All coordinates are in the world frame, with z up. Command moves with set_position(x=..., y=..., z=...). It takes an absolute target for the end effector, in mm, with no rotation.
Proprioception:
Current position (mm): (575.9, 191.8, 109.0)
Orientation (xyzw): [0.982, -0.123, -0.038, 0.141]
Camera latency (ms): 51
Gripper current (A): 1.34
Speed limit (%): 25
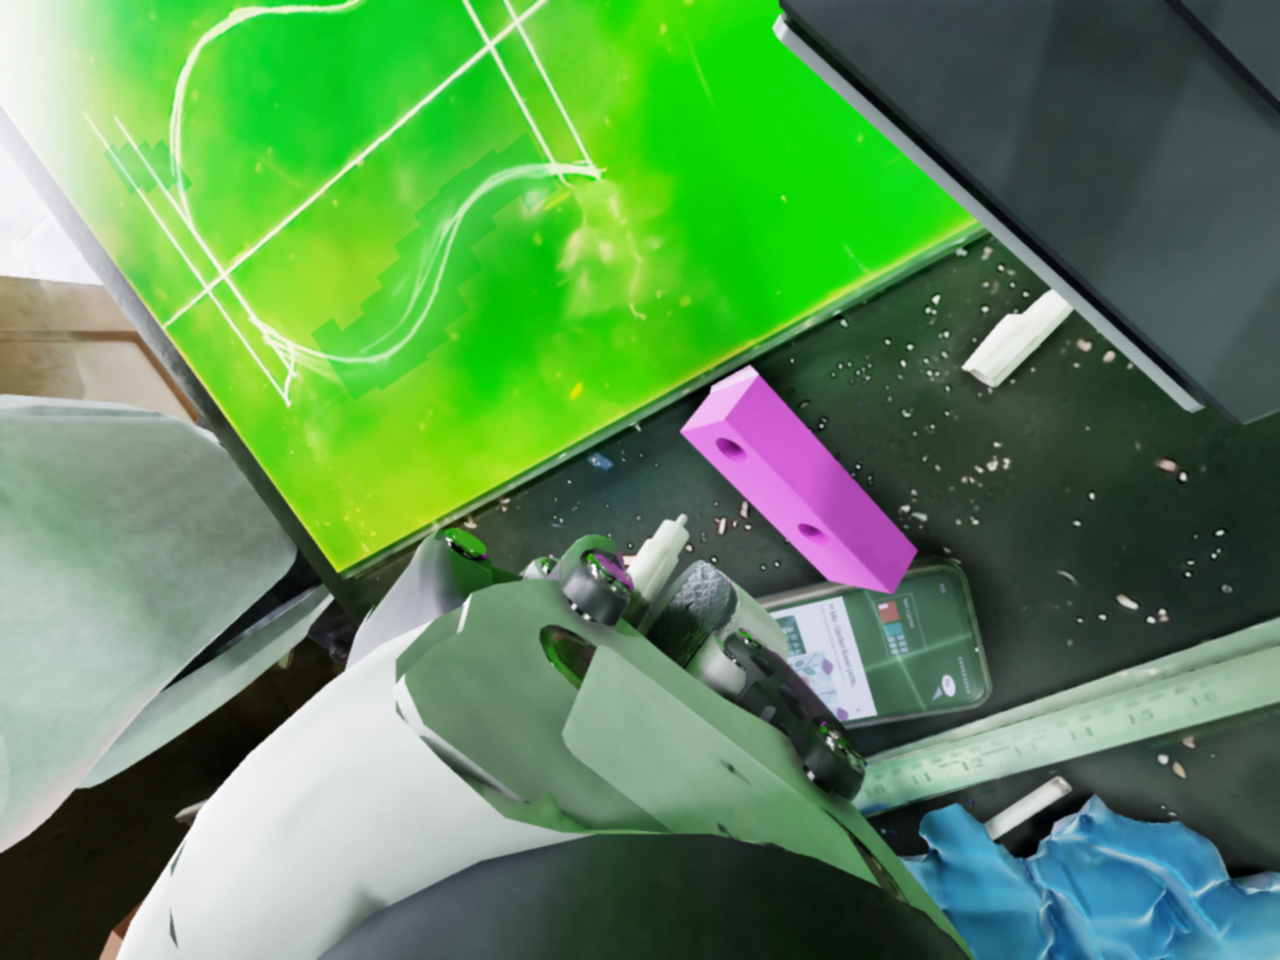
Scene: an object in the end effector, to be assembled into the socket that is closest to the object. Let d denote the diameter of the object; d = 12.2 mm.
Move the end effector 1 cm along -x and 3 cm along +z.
set_position(x=565.9, y=191.8, z=139.0)
